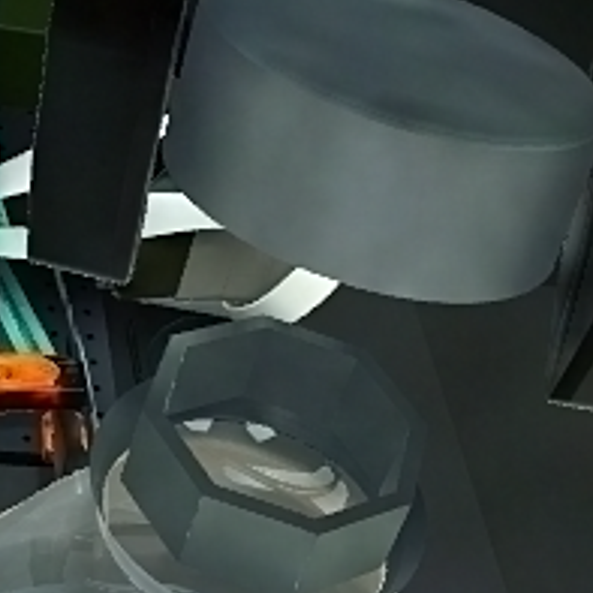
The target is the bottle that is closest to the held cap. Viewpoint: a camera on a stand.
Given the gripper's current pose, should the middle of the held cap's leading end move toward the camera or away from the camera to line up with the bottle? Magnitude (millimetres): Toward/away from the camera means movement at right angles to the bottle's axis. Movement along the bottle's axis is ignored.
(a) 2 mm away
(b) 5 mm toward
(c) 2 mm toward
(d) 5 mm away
c
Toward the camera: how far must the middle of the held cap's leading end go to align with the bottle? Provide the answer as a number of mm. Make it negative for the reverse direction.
2
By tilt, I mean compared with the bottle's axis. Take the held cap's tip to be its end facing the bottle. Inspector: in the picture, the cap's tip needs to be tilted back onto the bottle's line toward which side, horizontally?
Left
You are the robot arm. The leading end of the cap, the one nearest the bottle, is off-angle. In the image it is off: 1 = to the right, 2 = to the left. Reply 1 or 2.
1
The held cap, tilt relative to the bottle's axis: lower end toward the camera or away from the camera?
toward
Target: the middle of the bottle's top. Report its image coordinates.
x=290, y=417
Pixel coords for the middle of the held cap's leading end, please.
x=361, y=197
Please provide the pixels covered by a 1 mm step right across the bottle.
13.4
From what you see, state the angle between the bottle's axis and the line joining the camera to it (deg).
47°
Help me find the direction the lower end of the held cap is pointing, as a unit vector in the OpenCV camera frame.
[-0.29, 0.81, 0.51]
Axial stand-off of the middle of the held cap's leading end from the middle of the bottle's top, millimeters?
20 mm
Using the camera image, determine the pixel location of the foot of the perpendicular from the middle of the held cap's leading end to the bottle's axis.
x=369, y=217
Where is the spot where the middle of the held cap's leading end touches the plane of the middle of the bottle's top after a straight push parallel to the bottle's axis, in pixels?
x=284, y=398
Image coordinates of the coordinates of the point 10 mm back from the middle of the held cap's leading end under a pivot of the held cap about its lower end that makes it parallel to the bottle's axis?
x=407, y=77
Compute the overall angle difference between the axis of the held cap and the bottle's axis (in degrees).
12°
